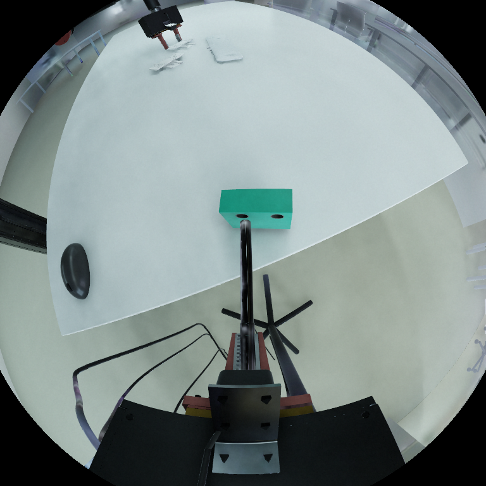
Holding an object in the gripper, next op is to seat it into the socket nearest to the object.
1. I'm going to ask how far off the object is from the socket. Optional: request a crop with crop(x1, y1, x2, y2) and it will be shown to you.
crop(200, 190, 300, 290)
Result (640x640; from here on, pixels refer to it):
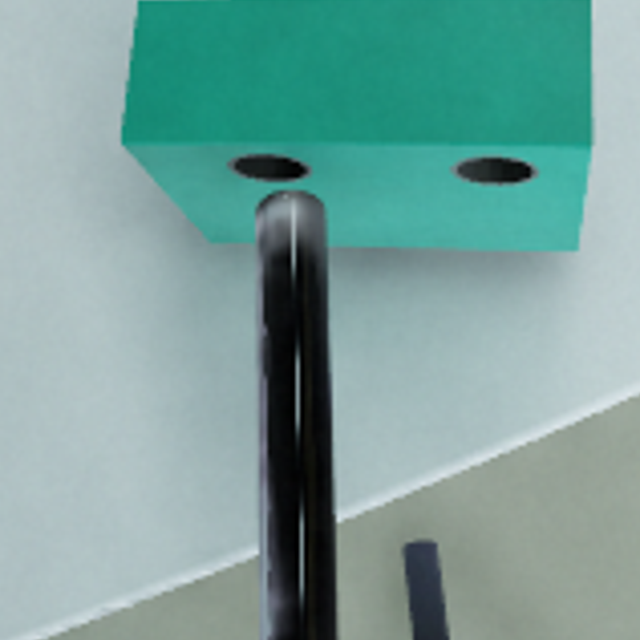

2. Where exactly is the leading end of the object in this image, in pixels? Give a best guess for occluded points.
(290, 201)

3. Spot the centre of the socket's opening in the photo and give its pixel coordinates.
(270, 168)

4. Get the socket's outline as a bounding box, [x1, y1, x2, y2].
[233, 155, 307, 180]

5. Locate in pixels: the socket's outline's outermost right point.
(307, 171)

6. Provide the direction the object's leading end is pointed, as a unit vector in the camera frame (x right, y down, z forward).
[-0.01, -0.94, 0.35]

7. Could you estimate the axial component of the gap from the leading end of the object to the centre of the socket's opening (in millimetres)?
6.4

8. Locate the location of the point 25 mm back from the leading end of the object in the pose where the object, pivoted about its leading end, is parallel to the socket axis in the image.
(278, 359)

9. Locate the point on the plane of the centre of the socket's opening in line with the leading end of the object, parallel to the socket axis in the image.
(293, 162)

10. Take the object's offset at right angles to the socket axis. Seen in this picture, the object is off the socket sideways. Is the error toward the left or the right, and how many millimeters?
Toward the right, 3.6 mm

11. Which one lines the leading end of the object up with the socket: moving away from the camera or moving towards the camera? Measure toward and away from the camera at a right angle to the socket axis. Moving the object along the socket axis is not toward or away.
away

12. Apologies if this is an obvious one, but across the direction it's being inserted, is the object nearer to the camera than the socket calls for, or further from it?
nearer

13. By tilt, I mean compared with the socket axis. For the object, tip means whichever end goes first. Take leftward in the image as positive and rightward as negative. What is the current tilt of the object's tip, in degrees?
5°

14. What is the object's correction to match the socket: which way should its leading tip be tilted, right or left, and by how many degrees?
Right, 5 degrees

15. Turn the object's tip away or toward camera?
toward

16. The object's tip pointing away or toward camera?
away
